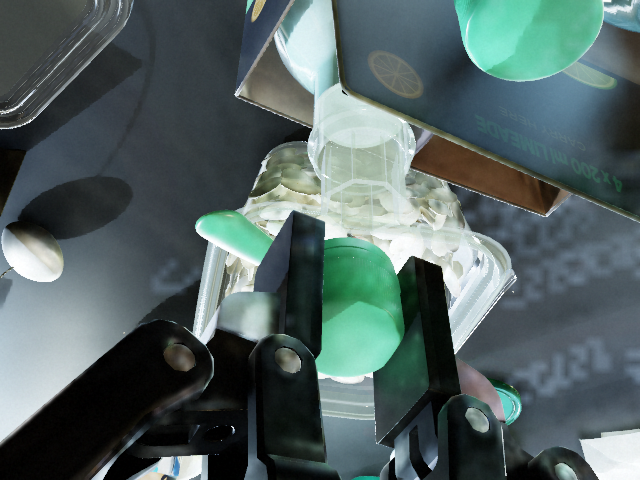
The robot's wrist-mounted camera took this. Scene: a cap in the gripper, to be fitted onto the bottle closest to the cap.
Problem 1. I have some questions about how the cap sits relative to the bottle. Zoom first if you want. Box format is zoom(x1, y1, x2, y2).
zoom(170, 150, 430, 410)
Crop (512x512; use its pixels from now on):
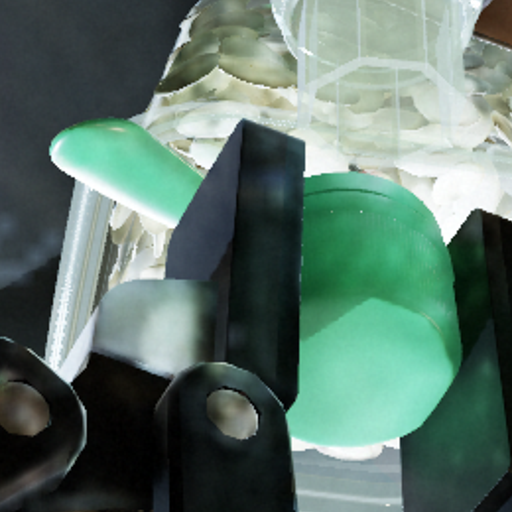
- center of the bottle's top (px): [380, 114]
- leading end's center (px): [339, 254]
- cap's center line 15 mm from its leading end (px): [345, 342]
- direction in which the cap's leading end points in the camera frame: [-0.02, -0.60, 0.80]
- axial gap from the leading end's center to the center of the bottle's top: 13.7 mm
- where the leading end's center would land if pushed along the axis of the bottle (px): [339, 164]
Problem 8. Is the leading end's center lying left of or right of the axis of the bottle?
left
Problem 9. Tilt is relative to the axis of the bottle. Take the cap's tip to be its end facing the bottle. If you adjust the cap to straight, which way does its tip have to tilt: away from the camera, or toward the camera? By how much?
Toward the camera, 14 degrees
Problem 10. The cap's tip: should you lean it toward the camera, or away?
toward
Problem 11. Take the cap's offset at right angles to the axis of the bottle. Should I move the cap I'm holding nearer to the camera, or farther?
I should move it nearer.
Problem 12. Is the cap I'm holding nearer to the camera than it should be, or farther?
It's farther than it should be.
